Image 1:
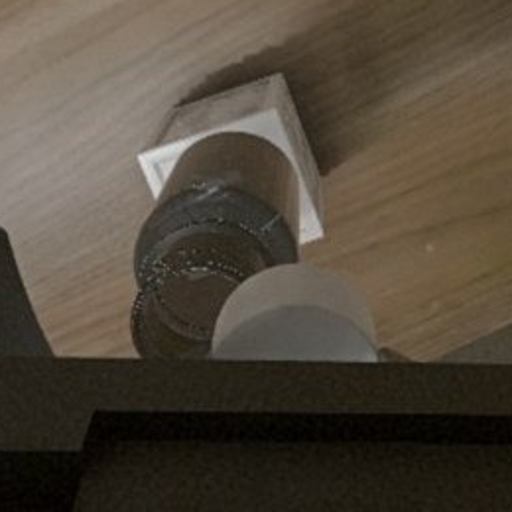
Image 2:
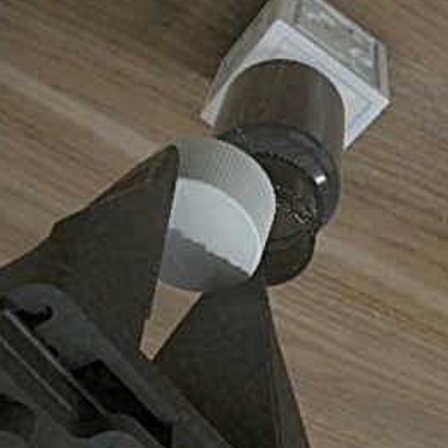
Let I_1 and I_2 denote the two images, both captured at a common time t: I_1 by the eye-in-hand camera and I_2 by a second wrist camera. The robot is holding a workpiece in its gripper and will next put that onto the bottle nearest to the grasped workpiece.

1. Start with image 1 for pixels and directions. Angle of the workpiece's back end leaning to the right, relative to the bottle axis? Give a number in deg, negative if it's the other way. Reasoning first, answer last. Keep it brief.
Leading end at (294, 339)
10 mm back along its center line: (294, 365)
If it were straight, that would be at (294, 368)
The difference has a component of 0.2 px to the right
At about 4.57 px/mm, that's 0.2 / 4.57 = 0.0 mm
Its back end leans asin(0.0 / 10) = 0° that way
Answer: 0

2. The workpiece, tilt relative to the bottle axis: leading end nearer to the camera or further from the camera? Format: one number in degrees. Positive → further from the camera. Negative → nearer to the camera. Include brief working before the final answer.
If it were straight, the workpiece would be seen about 35° from end-on
It's seen about 31° from end-on
Its back end leans 35 - 31 = 4° nearer to the camera, so its leading end points further from the camera
Answer: 4

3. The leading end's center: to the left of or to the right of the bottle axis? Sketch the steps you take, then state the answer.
Leading end at (294, 339), bottle at (199, 328)
Gap along the axis ≈ 4.2 mm
Pushed straight on, it lands at (295, 328)
Its miss has a component of 94.6 px to the right
Scale that way ≈ 4.2 px/mm
Offset = 94.6 / 4.2 = 22.5 mm
Answer: Right

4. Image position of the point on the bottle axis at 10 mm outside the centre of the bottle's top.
(192, 356)

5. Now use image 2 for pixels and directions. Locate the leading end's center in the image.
(207, 195)

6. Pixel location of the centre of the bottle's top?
(255, 245)

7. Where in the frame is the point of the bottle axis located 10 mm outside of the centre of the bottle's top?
(250, 268)

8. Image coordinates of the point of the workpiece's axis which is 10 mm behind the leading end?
(196, 218)

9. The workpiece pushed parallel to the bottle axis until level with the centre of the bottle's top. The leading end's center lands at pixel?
(209, 186)

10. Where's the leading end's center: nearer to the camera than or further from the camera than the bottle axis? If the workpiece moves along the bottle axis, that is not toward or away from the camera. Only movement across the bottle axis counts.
Nearer

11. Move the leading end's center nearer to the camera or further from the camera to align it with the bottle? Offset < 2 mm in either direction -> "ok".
Further
